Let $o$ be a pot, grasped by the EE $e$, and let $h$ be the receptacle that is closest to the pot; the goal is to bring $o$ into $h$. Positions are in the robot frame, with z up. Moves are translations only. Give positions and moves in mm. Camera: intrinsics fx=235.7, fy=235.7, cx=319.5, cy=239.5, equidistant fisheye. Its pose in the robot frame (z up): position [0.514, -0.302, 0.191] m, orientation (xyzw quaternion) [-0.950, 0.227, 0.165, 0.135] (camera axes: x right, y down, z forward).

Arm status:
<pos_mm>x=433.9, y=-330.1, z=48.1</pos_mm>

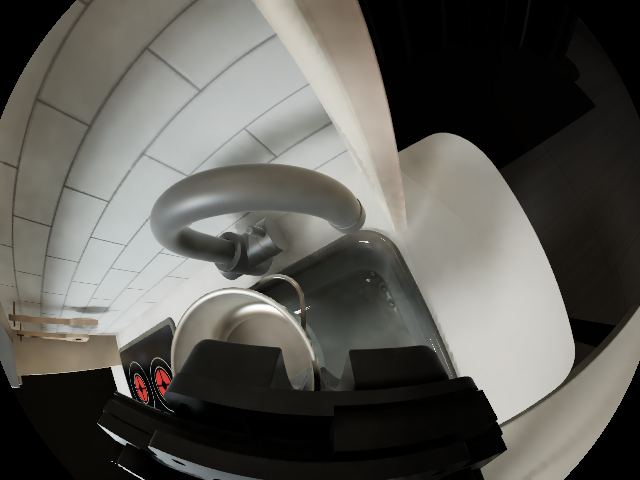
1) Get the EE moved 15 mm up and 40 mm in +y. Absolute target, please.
x=433.9, y=-290.1, z=63.1

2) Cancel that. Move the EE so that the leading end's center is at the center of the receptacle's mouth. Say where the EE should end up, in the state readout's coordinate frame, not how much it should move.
x=453.6, y=-346.6, z=28.5
